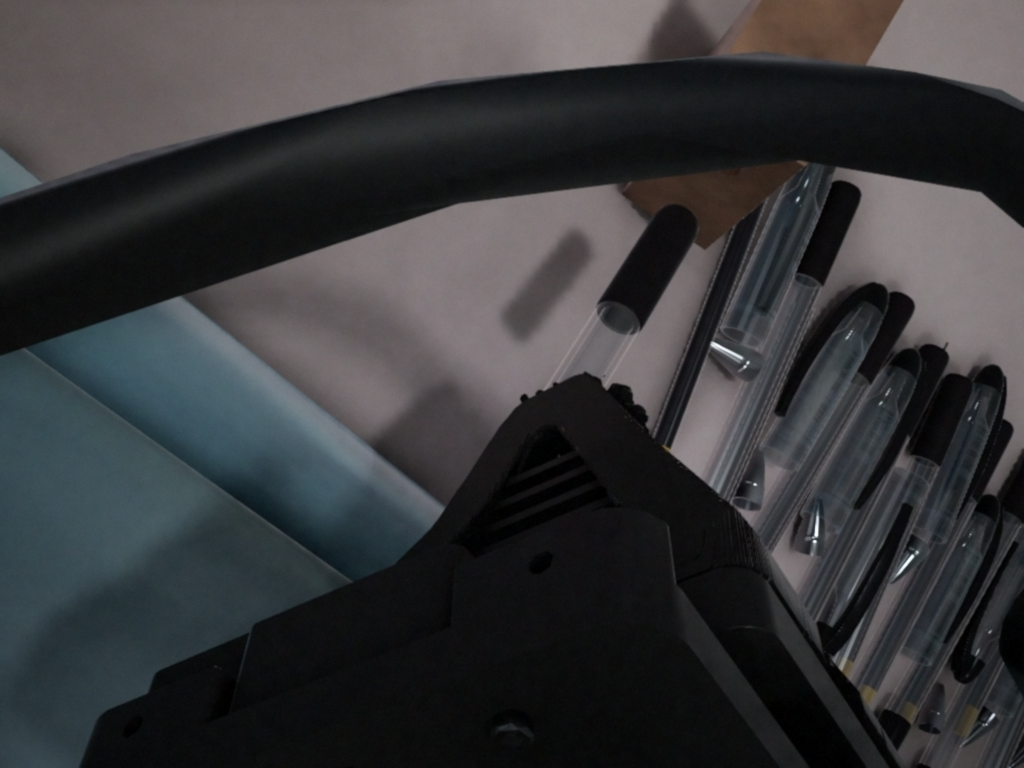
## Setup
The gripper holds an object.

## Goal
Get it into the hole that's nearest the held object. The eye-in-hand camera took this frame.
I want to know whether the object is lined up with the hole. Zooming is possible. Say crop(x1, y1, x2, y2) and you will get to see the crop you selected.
crop(510, 110, 810, 410)
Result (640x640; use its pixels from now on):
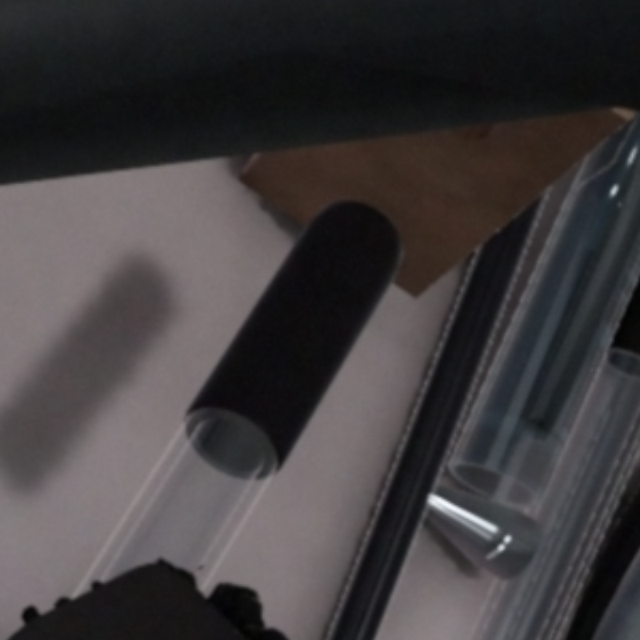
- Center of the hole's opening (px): (444, 104)
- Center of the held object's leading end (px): (362, 232)
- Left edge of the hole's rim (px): (397, 76)
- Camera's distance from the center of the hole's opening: 24.3 cm
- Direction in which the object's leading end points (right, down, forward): [0.47, -0.72, 0.51]
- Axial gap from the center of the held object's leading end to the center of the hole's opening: 16 mm
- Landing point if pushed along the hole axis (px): (442, 100)
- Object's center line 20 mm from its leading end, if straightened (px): (257, 404)
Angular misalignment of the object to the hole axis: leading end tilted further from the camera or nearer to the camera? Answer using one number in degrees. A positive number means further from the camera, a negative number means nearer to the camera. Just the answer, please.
16
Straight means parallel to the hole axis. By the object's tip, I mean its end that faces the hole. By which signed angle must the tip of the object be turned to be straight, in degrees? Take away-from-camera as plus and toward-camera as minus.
-16°
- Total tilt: 16°
